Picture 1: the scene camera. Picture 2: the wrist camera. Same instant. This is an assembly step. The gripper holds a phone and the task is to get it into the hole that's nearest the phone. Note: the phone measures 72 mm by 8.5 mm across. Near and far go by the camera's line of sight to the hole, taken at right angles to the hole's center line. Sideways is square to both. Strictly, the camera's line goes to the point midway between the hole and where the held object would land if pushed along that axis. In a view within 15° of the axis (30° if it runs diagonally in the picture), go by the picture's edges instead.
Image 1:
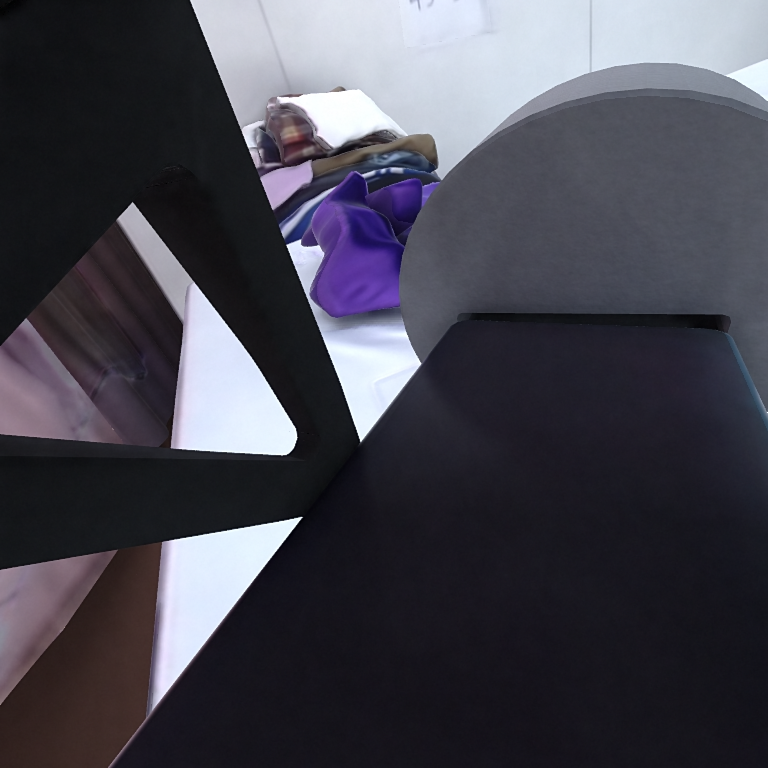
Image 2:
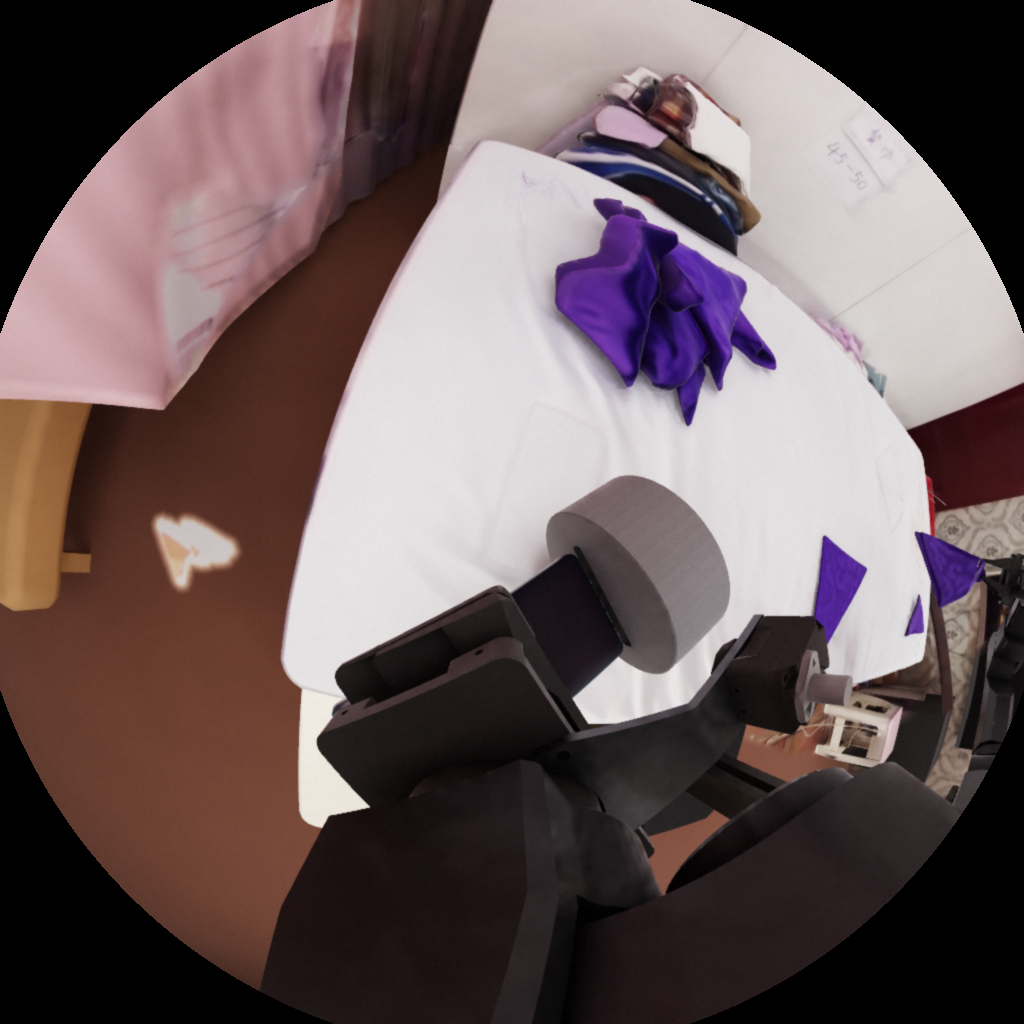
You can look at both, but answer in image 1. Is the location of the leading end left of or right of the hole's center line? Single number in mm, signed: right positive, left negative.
0
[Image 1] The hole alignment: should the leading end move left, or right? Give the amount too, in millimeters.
0 mm
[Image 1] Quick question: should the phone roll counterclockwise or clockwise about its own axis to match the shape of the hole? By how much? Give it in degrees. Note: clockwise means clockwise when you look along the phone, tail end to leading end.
Counterclockwise, 1°
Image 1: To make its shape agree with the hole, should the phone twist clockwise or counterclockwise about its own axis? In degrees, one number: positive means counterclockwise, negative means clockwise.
1
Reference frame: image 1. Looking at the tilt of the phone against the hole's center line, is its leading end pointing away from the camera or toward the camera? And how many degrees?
Away, 8°
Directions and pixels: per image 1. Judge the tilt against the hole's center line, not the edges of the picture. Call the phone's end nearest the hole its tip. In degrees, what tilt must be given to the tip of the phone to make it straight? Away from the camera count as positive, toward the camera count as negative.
-8°
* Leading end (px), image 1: [571, 334]
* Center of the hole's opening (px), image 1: [572, 326]
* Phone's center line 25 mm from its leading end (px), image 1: [561, 377]
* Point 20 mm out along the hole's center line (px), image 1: [564, 367]
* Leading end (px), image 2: [598, 602]
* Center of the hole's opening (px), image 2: [603, 598]
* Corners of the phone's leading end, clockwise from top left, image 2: [568, 553], [576, 552], [625, 647], [617, 645]
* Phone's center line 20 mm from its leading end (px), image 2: [574, 622]
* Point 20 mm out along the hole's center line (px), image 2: [577, 617]
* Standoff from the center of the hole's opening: 4 mm
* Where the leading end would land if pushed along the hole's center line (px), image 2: [603, 598]
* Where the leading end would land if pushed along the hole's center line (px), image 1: [572, 326]
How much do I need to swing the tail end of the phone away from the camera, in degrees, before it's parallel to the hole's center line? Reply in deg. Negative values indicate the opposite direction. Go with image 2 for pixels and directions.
8
